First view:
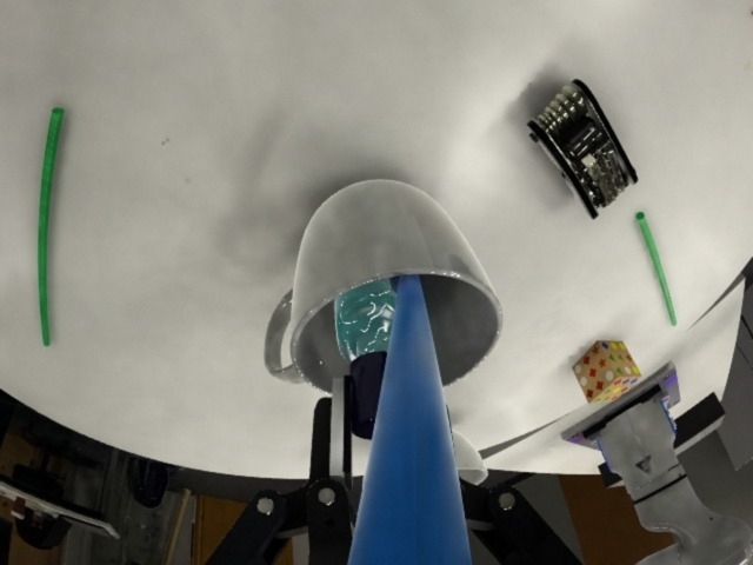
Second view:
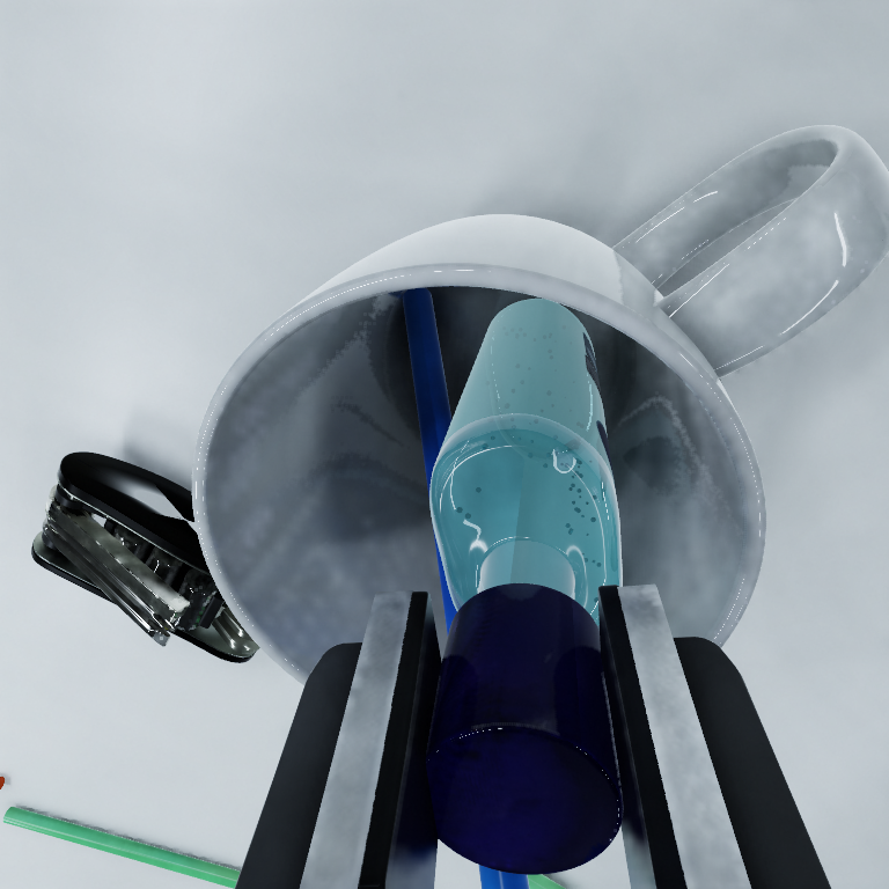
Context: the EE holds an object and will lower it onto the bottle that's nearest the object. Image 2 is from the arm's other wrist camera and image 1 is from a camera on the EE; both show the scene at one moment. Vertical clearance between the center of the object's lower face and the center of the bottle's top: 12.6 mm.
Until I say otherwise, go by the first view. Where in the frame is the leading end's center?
(378, 366)
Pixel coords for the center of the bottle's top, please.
(374, 343)
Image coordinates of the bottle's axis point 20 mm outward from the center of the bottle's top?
(380, 385)
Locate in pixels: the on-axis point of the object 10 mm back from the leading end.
(380, 389)
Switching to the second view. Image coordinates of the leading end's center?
(524, 645)
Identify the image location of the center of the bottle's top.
(527, 580)
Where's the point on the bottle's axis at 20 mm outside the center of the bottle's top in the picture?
(519, 674)
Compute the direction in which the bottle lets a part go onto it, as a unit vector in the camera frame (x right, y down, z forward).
[0.17, -0.45, 0.88]
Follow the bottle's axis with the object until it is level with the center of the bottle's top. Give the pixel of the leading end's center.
(529, 589)
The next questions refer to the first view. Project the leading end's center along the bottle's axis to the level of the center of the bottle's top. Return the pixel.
(374, 340)
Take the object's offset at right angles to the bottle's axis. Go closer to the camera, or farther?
Farther.
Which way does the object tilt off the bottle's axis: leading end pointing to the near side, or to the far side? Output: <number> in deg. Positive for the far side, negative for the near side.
-3.7
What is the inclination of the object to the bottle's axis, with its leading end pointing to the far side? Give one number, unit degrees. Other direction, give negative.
-3.7
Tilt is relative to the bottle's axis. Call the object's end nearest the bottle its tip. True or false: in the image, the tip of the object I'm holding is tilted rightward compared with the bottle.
True
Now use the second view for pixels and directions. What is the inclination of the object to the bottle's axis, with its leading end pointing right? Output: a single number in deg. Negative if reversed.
-1.3
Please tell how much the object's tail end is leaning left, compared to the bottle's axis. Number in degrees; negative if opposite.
-1.3
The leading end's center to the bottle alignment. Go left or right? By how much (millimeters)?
0.4 mm left
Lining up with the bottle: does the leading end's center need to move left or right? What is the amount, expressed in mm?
0.4 mm left
